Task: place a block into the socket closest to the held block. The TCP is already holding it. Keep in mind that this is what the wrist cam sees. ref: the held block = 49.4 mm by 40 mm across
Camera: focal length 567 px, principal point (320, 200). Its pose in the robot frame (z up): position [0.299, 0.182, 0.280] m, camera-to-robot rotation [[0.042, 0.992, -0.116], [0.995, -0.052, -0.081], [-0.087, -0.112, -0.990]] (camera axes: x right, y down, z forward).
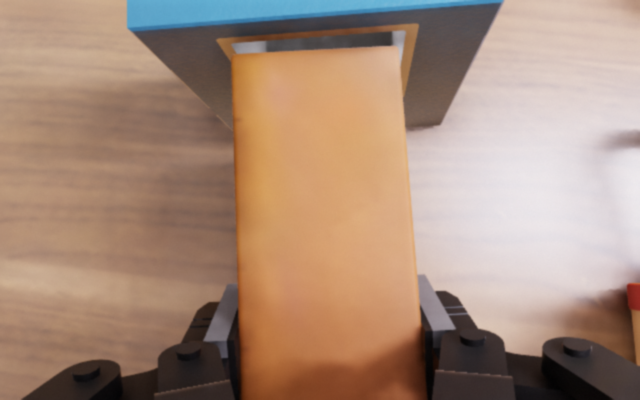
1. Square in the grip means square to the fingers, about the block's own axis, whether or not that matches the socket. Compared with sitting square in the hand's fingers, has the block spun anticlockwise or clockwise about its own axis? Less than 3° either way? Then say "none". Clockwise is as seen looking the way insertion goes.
none

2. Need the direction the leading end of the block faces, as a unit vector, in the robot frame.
[-1.00, -0.02, -0.05]

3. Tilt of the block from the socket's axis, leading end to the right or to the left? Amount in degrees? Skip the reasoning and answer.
0.7° left

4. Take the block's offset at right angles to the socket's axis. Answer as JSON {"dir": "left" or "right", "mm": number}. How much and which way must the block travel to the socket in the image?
{"dir": "right", "mm": 2.9}

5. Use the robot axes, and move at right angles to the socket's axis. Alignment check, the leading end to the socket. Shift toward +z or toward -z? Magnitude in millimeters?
2.4 mm -z

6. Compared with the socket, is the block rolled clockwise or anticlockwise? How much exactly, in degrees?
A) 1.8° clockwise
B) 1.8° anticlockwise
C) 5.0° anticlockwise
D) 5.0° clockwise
D

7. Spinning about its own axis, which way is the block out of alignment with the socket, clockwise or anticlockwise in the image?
It's out clockwise.

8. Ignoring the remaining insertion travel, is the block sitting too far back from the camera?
No.

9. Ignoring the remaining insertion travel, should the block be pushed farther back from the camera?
Yes.

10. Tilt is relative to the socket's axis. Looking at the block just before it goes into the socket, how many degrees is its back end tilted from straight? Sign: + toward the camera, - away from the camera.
+3.0°

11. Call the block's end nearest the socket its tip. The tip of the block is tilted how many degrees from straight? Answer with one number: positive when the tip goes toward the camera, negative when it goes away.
-3.0°

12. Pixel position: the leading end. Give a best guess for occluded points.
(315, 85)

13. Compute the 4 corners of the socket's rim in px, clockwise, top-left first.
(230, 43), (406, 30), (396, 94), (267, 103)

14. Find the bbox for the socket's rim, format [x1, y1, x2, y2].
[230, 30, 406, 103]

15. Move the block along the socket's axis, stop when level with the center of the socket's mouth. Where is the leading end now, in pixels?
(315, 70)

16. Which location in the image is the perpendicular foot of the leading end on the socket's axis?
(326, 87)
